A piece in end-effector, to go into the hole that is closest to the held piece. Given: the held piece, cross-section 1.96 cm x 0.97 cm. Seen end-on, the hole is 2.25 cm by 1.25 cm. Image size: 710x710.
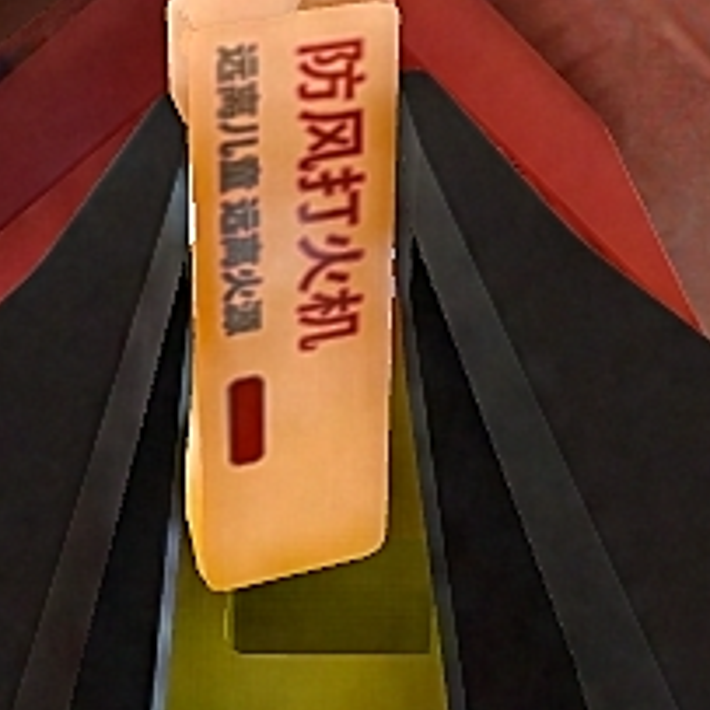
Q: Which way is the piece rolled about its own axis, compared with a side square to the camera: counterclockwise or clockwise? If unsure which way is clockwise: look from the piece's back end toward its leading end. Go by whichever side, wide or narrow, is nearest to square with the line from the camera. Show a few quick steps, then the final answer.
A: Across its leading end, its midline runs from [197, 560] to [371, 518]
Square to the camera, that would run from [196, 540] to [375, 538]
So it's rolled about 15° counterclockwise
Answer: counterclockwise
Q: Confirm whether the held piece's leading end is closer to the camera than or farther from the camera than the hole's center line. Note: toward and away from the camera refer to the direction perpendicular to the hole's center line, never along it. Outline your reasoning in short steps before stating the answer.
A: Leading end at [285, 539], hole at [337, 593]
Gap along the axis ≈ 1.2 mm
Pushed straight in, it lands at [285, 547]
Its miss has a component of 42.7 px farther from the camera
Scale that way ≈ 8.92 px/mm
Offset = 42.7 / 8.92 = 4.8 mm
Answer: farther
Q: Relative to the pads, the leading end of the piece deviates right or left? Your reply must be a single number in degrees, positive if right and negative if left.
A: 0
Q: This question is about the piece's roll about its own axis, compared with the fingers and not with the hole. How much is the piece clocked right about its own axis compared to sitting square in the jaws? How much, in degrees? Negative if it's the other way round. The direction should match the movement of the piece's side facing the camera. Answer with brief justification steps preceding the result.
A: Across its leading end, its midline runs from [197, 560] to [371, 518]
Square in the fingers, that would run from [196, 540] to [375, 538]
So it's rolled about 14° right
Answer: +14
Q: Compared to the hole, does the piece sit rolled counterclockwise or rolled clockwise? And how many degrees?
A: 15 deg counterclockwise
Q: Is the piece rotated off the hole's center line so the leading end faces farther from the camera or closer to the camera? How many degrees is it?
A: 0 deg
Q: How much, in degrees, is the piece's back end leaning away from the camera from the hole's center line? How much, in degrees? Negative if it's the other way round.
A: 0
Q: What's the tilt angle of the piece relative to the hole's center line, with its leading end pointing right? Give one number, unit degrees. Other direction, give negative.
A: +1
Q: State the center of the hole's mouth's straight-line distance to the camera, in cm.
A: 14.3 cm
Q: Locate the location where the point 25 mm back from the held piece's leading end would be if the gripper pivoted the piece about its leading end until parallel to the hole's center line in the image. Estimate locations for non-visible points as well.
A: [289, 344]
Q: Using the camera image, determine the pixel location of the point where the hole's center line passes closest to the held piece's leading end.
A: [338, 584]
